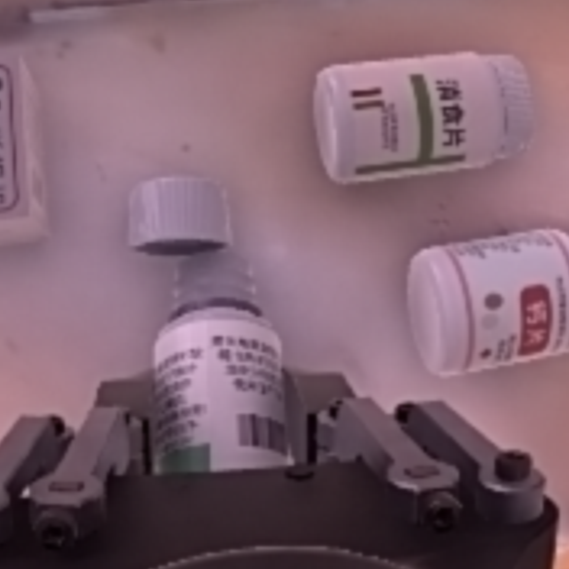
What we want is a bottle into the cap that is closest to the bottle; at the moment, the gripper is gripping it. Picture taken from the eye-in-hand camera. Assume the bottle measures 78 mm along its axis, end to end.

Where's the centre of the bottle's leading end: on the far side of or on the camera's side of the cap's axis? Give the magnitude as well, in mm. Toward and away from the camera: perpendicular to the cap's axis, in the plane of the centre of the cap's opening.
Can't tell exactly from this view: somewhere between 13 mm to the camera's side and 9 mm to the far side. A closer look or another angle would help.
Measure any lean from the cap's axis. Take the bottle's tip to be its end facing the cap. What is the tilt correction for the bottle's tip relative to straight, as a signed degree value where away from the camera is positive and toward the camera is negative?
-24°
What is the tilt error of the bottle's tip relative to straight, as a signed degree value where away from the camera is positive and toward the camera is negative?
+24°
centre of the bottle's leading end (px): (213, 271)
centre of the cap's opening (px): (180, 247)
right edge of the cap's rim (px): (226, 246)
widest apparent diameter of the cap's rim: 93 px
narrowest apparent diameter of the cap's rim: 16 px
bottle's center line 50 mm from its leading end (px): (221, 439)
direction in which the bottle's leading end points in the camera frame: [-0.03, -0.79, 0.61]
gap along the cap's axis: 6 mm
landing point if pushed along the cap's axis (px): (212, 249)
